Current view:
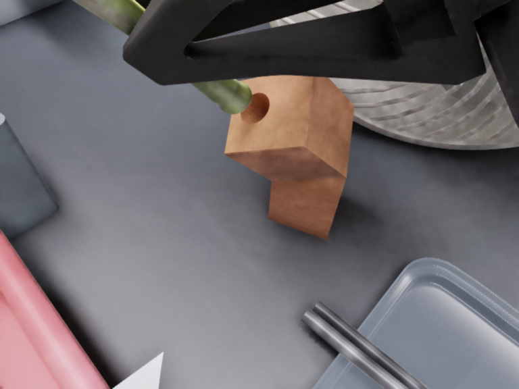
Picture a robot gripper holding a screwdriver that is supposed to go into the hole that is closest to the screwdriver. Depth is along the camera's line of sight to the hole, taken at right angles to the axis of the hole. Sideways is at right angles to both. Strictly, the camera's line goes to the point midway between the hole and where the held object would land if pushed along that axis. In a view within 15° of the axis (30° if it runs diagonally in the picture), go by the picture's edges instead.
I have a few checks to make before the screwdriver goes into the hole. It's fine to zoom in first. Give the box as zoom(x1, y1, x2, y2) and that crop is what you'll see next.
zoom(200, 80, 300, 180)
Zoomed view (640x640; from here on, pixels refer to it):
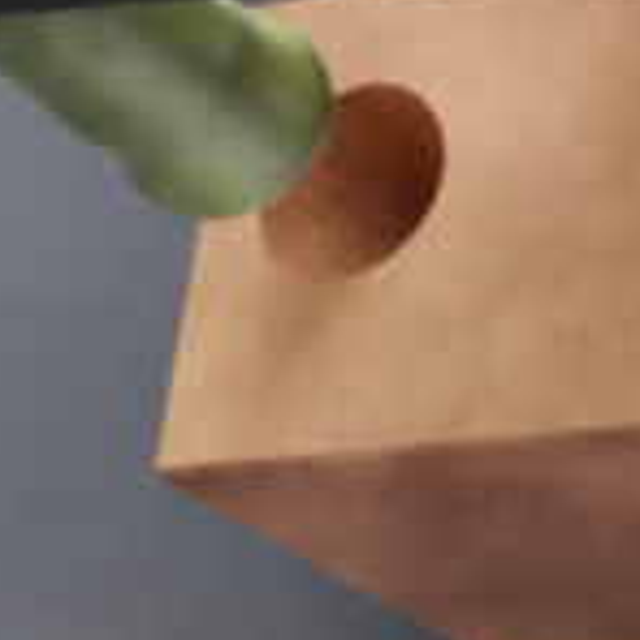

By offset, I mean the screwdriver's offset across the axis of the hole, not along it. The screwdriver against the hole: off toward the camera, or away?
toward the camera
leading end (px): (253, 135)
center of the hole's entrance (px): (350, 185)
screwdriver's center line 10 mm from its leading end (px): (129, 42)
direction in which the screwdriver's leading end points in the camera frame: [0.54, 0.28, 0.80]

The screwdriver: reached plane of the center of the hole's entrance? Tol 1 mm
no
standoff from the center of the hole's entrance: 11.5 mm
